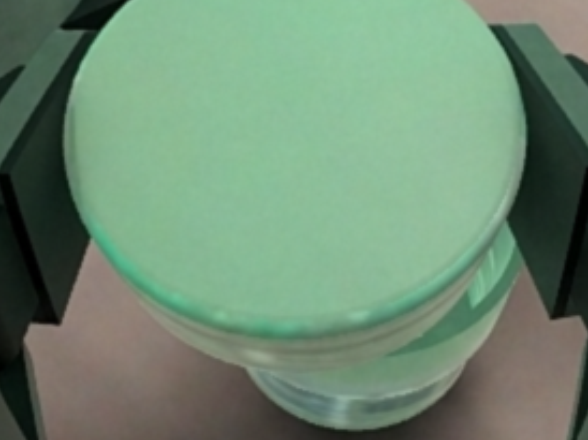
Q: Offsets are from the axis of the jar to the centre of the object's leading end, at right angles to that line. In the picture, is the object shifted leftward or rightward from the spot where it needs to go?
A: It's shifted leftward.
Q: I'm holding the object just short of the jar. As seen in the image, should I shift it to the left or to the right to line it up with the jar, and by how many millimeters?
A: To the right, 9.4 mm
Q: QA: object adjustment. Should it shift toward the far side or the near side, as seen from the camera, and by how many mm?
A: Far side, 1.8 mm
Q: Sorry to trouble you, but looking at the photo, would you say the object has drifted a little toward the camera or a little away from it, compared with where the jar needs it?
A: toward
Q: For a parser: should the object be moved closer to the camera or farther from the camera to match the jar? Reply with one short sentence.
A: It should be moved farther from the camera.
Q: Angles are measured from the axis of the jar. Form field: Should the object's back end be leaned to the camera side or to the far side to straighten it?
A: The back end should be leaned 9° to the far side.
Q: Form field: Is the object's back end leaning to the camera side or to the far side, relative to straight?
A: The back end leans 9° to the camera side.
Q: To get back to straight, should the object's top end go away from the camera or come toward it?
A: Away
